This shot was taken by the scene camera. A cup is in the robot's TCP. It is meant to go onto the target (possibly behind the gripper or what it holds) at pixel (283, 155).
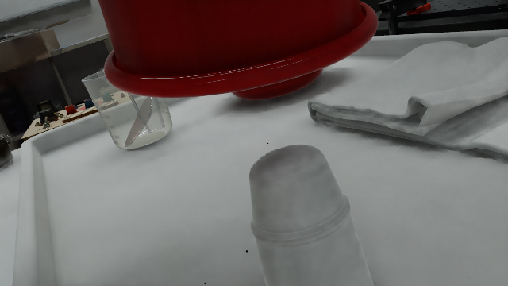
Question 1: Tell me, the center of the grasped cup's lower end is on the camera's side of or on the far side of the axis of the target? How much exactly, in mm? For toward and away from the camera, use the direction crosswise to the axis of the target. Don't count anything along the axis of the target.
far side, 6.8 mm
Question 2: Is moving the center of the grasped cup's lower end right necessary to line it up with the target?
yes
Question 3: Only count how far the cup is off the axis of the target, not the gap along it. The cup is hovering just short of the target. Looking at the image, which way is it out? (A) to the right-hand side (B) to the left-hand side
B
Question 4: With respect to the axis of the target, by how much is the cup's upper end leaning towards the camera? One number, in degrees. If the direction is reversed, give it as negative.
9
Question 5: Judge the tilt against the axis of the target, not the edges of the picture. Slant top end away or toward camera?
away
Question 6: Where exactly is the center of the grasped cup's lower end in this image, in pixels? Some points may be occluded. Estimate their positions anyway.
x=240, y=45
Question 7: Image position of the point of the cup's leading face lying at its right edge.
x=370, y=20
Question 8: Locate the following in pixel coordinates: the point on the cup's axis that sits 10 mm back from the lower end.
x=235, y=16
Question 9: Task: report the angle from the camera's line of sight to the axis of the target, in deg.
69 degrees
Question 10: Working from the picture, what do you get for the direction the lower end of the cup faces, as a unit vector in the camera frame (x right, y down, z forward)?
[0.17, 0.87, 0.46]
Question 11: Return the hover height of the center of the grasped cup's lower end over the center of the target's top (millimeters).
40.5 mm
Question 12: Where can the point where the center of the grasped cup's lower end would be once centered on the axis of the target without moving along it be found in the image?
x=252, y=45
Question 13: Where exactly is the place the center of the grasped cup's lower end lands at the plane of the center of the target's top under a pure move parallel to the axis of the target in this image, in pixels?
x=271, y=152
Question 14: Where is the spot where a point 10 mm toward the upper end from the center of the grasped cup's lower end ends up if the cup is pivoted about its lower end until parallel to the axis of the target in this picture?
x=232, y=17
